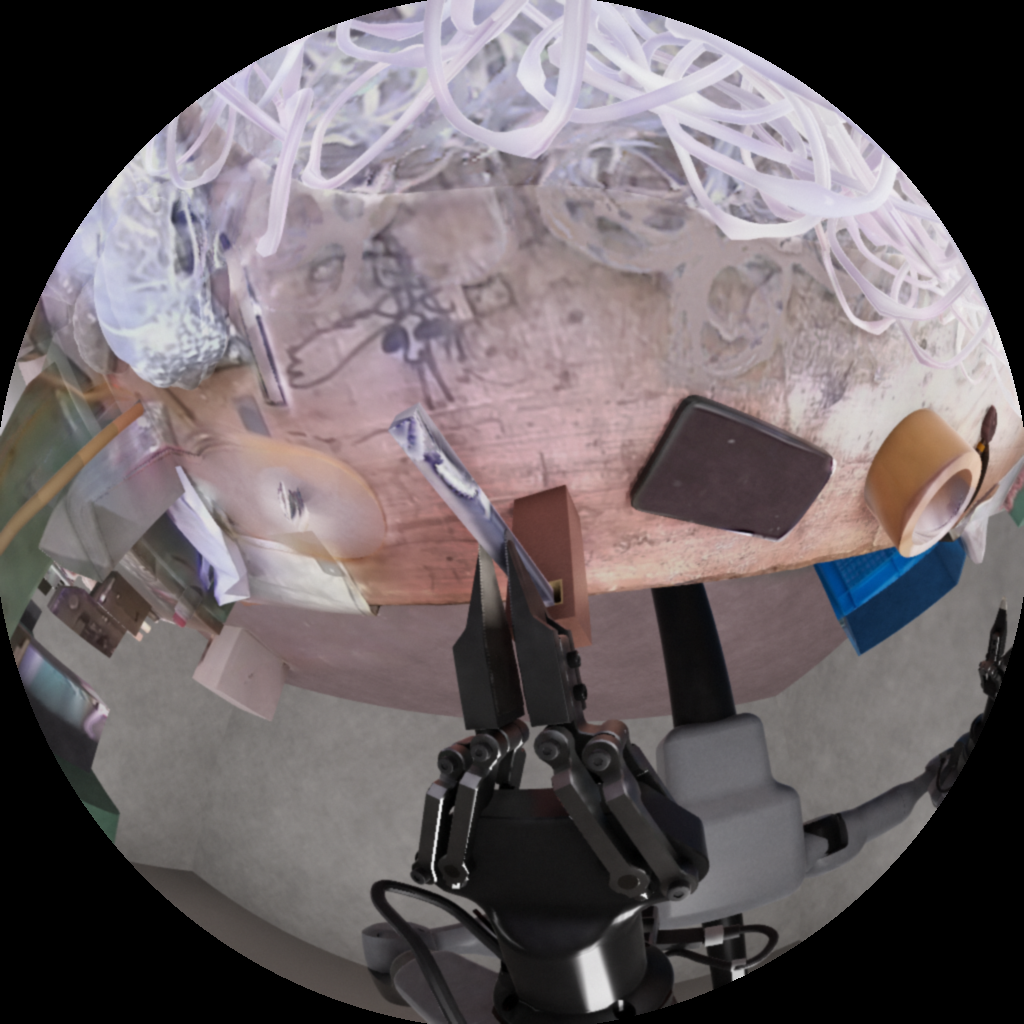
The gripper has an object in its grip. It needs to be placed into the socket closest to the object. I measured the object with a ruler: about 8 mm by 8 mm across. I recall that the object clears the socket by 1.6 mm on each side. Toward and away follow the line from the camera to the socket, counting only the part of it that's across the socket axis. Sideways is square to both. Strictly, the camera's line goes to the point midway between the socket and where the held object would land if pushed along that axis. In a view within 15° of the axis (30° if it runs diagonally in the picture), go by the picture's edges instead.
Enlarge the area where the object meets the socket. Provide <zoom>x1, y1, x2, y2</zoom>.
<zoom>480, 560, 580, 660</zoom>
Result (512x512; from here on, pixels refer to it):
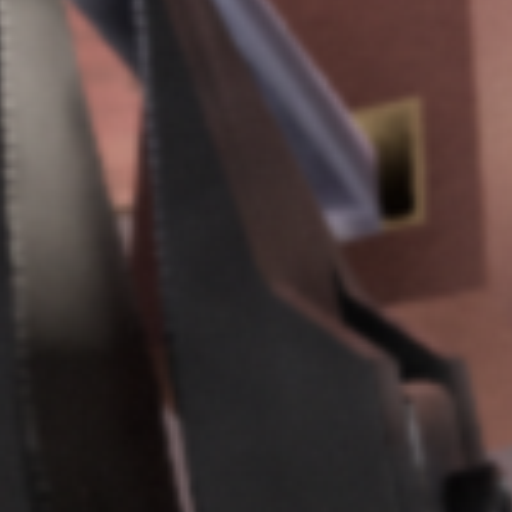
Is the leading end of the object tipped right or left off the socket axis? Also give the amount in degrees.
3.0° right
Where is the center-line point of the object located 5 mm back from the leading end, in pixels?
(309, 173)
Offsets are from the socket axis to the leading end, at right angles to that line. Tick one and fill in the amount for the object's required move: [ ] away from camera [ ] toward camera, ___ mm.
Away from camera, 5.1 mm
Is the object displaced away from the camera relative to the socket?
No
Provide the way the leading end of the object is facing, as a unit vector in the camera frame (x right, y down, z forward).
[0.44, 0.64, 0.63]
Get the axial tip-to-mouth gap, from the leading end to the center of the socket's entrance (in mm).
4.4
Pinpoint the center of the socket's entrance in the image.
(350, 173)
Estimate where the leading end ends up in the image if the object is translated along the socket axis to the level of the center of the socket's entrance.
(350, 229)
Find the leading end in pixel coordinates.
(333, 202)
